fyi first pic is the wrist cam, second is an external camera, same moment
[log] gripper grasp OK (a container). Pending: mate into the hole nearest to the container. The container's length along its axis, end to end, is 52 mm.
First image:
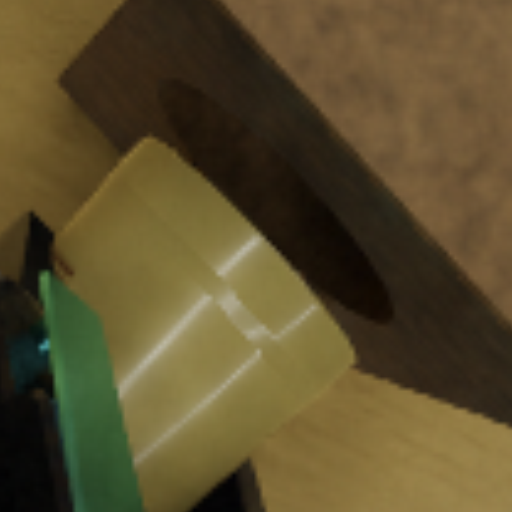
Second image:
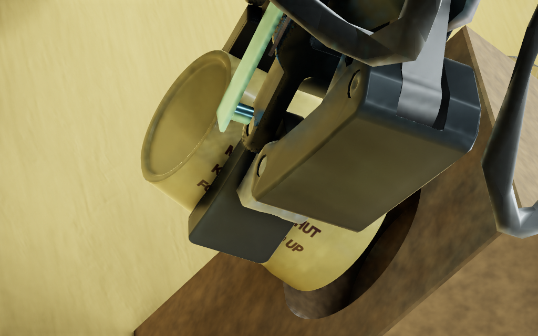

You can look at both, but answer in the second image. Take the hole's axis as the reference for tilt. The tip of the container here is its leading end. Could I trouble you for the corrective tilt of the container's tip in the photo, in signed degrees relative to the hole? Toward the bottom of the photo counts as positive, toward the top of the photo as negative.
+3°
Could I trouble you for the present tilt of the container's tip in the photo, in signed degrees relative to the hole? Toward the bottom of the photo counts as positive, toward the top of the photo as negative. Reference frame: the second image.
-3°
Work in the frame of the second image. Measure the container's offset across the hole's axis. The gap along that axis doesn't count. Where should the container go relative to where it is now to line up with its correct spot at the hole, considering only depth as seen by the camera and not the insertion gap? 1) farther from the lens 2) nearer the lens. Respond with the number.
1
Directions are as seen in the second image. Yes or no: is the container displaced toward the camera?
Yes
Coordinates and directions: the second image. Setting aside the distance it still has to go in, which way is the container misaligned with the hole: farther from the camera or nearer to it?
Nearer
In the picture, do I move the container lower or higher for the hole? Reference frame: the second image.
Move it lower in the picture.
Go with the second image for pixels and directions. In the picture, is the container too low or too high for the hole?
It's too high in the picture.
